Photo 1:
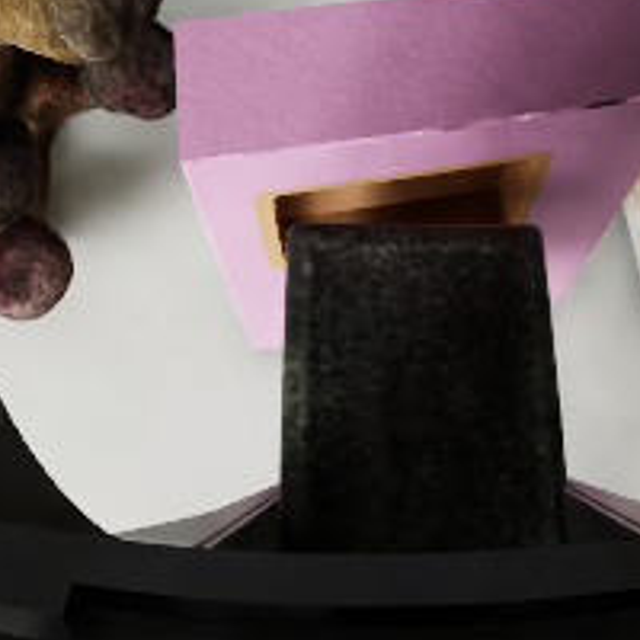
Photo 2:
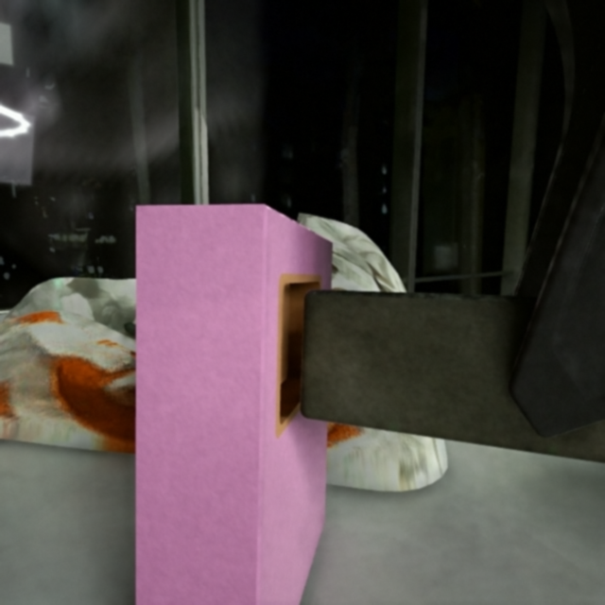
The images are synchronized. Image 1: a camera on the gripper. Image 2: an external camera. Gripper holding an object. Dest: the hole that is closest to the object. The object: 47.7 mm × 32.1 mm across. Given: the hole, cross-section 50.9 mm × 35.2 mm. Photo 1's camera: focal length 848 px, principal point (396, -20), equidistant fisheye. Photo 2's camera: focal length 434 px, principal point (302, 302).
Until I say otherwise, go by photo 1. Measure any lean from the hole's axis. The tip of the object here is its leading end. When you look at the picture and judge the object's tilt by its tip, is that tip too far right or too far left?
The tip is too far right.

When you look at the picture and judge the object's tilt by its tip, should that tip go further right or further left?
The tip should go further left.

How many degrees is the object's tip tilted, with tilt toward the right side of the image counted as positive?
9°

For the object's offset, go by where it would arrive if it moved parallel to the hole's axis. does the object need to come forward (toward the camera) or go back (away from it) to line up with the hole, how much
forward, 0.7 mm

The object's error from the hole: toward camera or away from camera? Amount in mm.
Away from camera, 0.7 mm.

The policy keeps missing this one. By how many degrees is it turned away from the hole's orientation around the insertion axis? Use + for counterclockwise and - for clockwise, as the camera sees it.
-3°

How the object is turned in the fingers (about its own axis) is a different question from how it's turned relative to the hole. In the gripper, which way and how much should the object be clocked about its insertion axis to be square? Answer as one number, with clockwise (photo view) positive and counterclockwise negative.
-6°

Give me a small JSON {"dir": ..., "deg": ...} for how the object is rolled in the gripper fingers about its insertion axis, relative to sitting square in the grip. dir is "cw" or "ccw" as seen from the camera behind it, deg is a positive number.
{"dir": "cw", "deg": 6}
